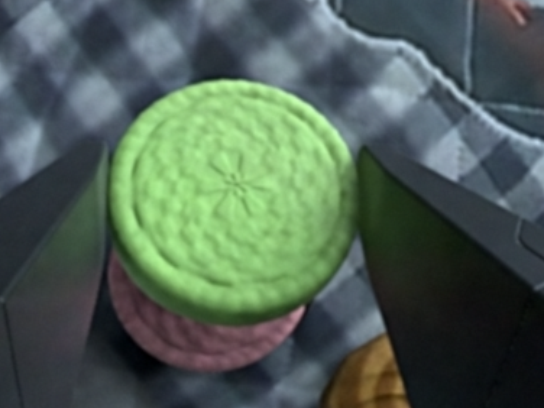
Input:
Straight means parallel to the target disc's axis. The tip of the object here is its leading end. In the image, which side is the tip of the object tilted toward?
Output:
Left
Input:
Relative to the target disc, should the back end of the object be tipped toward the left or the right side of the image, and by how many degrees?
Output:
Toward the left side, 4 degrees
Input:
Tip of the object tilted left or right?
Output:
Left
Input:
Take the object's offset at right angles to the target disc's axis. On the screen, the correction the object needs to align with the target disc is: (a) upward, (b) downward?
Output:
(b) downward
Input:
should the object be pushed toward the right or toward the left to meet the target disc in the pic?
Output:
toward the left
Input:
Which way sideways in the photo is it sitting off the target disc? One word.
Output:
right
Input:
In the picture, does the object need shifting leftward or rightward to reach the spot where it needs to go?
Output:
It needs shifting leftward.
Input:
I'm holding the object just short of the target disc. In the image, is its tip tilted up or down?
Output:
Down
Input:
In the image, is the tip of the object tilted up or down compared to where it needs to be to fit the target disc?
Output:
down
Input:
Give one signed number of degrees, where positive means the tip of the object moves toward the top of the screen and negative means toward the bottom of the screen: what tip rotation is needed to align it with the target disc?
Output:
25
